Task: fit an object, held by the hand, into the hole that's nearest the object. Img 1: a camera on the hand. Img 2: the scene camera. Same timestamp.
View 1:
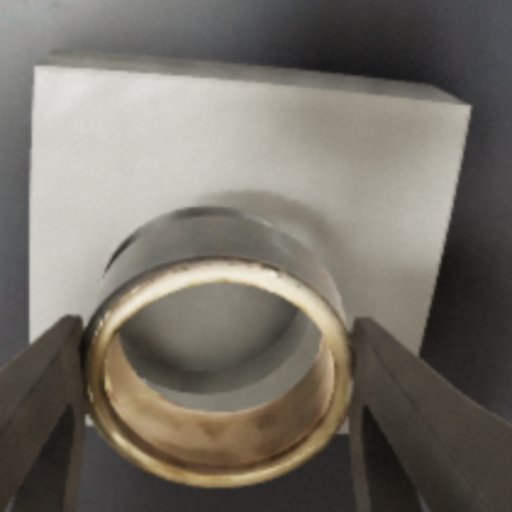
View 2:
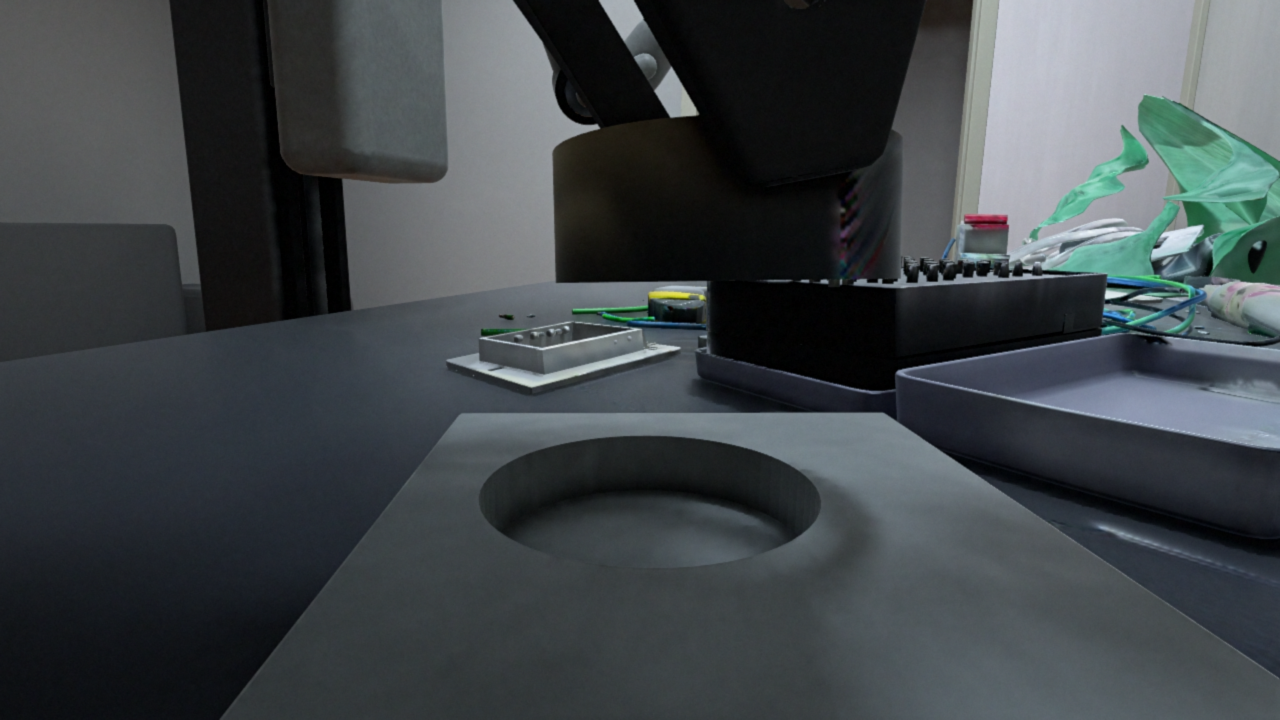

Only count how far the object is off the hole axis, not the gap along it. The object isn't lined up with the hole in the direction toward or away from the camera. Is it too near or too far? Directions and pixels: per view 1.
Too near
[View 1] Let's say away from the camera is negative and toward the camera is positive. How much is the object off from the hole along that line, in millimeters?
+9.5 mm
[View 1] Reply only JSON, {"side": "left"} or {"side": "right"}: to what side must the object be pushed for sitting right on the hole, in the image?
{"side": "left"}
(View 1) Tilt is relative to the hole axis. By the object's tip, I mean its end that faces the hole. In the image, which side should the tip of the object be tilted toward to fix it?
Left
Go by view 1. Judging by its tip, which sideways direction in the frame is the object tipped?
Right
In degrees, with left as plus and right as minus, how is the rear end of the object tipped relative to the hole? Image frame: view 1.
+5°
